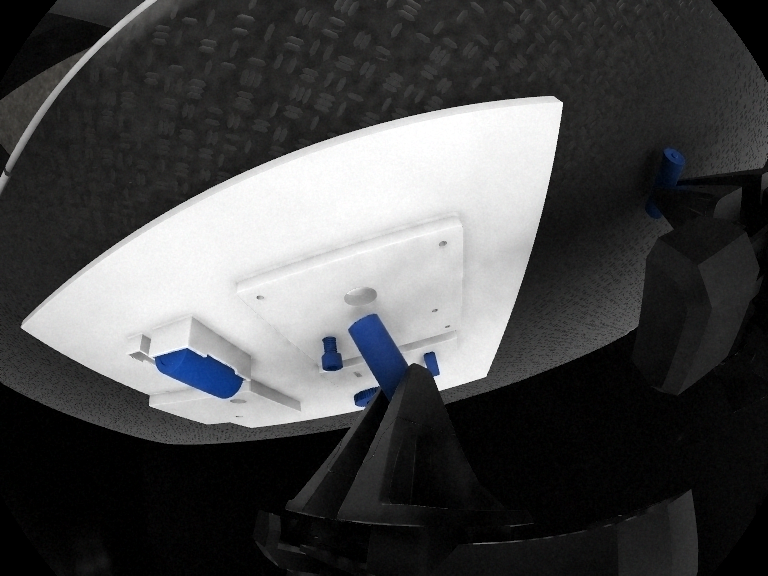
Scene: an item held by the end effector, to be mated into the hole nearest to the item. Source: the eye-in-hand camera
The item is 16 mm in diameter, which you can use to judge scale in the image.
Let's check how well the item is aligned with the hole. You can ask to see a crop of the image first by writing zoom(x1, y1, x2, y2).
zoom(290, 230, 450, 390)
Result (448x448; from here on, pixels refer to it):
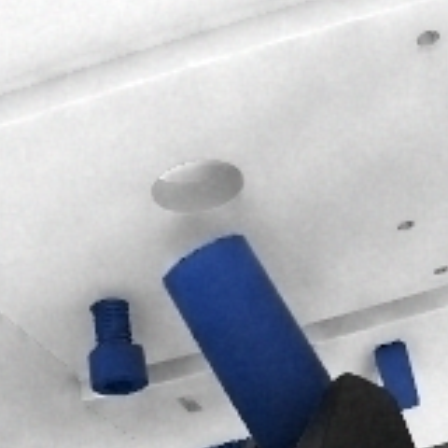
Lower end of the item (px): (202, 258)
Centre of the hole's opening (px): (198, 188)
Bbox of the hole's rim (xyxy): [152, 161, 244, 213]
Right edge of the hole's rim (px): (244, 180)
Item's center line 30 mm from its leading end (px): (295, 412)
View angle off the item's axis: 77°
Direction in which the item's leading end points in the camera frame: [-0.51, -0.81, 0.29]
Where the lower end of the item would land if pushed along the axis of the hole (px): (187, 172)
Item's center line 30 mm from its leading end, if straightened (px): (234, 427)

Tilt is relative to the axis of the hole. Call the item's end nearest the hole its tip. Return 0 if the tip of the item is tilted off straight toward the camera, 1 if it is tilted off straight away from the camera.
0

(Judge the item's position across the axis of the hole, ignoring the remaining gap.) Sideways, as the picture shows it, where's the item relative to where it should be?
Too far left

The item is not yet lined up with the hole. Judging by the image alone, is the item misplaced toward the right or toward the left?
Toward the left

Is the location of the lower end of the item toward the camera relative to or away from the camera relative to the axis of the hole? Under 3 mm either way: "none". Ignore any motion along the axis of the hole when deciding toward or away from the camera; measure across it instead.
Toward

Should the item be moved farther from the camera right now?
Yes

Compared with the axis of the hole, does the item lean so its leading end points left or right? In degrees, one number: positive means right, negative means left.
-19
